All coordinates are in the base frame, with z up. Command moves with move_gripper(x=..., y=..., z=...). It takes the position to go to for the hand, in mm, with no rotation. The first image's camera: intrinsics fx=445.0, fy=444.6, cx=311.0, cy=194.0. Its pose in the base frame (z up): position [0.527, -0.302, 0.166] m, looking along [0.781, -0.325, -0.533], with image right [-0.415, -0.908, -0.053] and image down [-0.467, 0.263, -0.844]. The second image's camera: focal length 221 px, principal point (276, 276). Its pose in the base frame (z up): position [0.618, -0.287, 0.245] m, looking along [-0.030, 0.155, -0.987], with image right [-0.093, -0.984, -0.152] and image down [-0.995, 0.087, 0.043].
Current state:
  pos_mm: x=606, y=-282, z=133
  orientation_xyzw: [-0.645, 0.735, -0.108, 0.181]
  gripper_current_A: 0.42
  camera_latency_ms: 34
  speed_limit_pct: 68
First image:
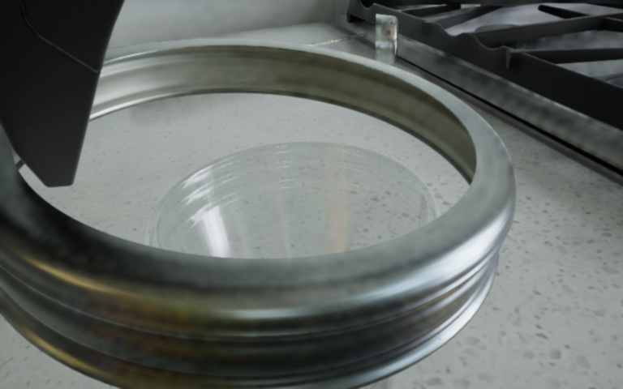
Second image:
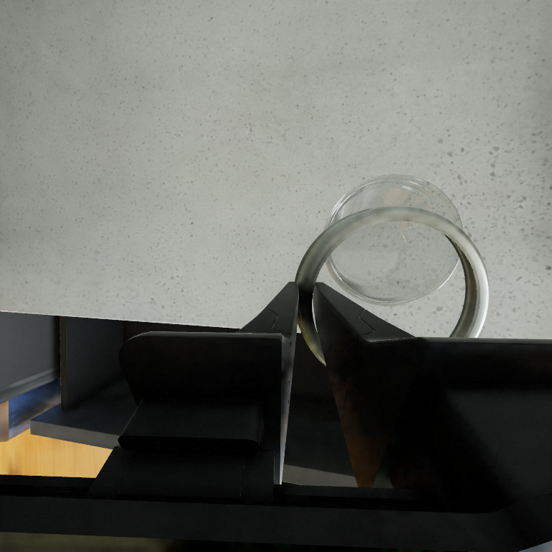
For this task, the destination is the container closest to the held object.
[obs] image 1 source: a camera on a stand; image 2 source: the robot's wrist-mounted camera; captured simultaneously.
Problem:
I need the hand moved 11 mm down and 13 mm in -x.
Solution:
move_gripper(x=593, y=-282, z=122)
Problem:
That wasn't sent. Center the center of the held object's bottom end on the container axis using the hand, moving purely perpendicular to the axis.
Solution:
move_gripper(x=636, y=-299, z=133)
